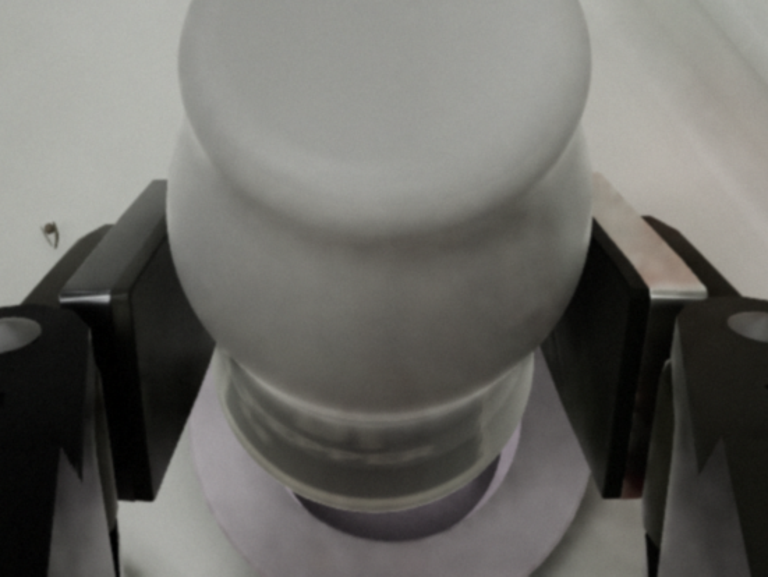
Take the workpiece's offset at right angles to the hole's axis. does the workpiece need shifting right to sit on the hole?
yes
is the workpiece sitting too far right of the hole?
no
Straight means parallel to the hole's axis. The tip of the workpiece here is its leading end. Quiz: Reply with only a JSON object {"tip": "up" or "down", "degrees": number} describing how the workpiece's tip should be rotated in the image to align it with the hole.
{"tip": "up", "degrees": 3}
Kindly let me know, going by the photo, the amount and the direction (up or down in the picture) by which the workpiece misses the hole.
Up, 2 mm
